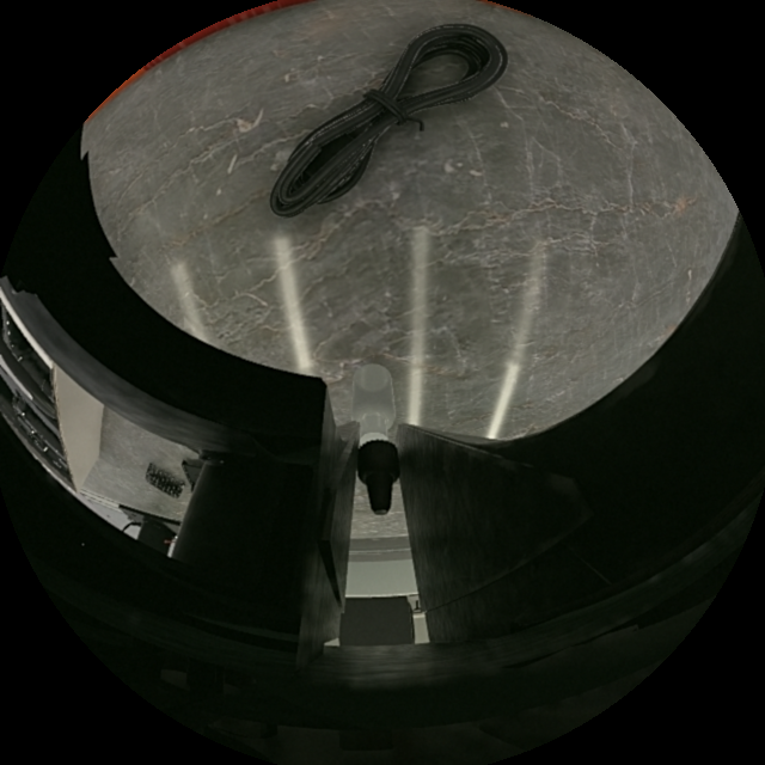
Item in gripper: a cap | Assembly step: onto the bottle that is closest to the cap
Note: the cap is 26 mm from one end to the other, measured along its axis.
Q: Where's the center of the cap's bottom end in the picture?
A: (377, 451)
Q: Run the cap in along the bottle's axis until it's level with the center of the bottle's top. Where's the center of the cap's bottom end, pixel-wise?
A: (377, 434)
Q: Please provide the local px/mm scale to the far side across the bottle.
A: 1.5
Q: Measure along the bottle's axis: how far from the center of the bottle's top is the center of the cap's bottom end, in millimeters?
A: 9 mm
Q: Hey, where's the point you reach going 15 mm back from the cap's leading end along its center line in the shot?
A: (379, 485)
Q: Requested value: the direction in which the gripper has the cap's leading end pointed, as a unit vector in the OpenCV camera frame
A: [-0.05, -0.62, 0.78]
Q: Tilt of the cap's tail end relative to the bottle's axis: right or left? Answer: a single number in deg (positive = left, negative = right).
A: -0.6
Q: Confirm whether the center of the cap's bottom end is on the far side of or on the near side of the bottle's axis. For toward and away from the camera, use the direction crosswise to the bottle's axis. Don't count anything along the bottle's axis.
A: near side
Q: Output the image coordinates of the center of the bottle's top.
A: (374, 441)
